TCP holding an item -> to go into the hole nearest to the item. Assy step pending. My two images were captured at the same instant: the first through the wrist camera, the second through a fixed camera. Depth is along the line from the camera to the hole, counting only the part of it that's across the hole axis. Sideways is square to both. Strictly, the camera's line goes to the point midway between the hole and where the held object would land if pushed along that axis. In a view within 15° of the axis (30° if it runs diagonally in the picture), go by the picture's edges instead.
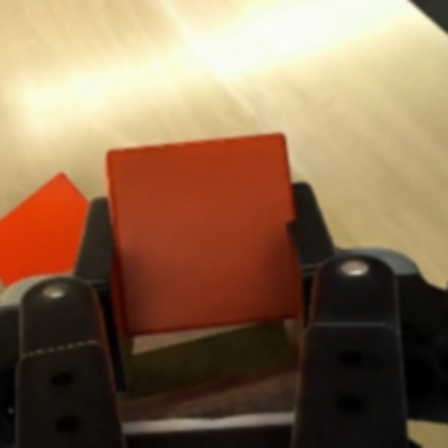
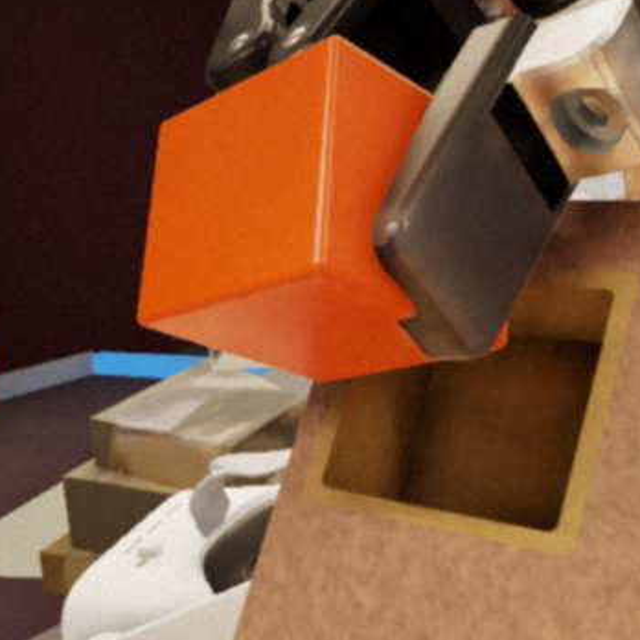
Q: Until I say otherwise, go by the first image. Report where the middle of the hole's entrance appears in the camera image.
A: (197, 359)
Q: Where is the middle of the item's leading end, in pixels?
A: (207, 320)
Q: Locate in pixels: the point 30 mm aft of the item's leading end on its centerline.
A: (189, 161)
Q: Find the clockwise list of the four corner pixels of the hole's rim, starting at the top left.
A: (120, 357), (283, 317), (291, 362), (98, 408)
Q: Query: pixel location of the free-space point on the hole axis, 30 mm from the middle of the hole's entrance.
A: (158, 216)
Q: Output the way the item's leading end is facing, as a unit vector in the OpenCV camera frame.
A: [0.11, 0.98, -0.14]
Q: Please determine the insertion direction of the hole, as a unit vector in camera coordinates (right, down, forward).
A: [0.27, 0.96, -0.02]
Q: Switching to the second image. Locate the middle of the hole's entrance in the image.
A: (459, 393)
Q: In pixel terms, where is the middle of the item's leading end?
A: (413, 270)
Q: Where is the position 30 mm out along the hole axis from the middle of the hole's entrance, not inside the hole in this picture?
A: (336, 304)
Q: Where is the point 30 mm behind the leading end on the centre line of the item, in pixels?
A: (246, 195)
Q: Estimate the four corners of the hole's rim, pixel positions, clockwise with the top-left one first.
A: (381, 280), (615, 289), (556, 533), (319, 486)
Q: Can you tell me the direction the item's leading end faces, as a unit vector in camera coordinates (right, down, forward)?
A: [0.72, 0.24, 0.65]
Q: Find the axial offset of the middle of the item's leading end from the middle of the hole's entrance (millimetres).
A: 10.3 mm
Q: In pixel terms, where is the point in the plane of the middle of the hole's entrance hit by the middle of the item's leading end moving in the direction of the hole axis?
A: (450, 301)
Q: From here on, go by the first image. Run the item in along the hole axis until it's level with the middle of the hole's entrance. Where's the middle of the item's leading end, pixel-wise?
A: (222, 373)
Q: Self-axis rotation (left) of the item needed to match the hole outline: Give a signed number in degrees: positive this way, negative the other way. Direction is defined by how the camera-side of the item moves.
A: 11
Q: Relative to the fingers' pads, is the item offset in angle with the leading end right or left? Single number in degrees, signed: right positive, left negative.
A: 1
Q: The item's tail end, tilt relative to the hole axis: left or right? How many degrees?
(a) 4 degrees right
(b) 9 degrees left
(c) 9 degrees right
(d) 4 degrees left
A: c
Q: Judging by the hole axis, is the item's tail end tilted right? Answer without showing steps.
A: Yes
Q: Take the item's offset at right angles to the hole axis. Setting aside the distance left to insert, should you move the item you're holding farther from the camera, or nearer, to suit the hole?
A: Farther
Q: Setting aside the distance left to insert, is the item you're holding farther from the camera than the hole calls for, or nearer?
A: Nearer
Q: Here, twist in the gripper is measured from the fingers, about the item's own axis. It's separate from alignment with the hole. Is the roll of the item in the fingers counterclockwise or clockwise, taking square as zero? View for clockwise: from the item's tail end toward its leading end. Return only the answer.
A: Counterclockwise
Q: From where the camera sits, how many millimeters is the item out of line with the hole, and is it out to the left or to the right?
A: 4.0 mm, to the right
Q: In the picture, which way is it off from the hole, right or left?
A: right
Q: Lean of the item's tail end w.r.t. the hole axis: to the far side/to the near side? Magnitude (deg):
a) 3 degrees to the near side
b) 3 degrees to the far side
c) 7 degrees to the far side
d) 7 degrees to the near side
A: c
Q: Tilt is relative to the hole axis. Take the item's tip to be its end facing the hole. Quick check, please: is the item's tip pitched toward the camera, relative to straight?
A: Yes
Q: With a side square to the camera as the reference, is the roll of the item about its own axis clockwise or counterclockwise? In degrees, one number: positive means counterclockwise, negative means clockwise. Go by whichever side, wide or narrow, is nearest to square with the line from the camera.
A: 6
